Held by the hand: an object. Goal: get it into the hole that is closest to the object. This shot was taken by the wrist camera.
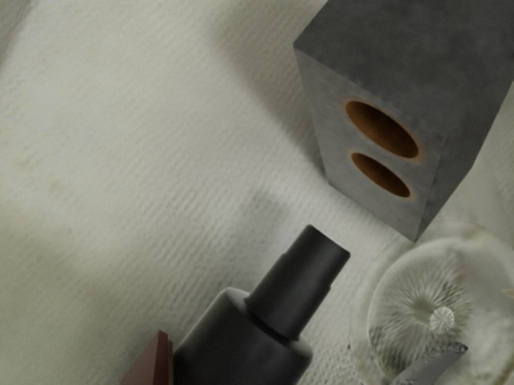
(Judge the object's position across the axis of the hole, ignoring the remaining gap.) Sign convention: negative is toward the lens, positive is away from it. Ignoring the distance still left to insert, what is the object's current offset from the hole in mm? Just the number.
8.4
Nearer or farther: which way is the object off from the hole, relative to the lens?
Farther
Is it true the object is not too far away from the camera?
No
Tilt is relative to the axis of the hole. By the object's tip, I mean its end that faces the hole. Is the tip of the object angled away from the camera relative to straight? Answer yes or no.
no
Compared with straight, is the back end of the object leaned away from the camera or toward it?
Away from the camera
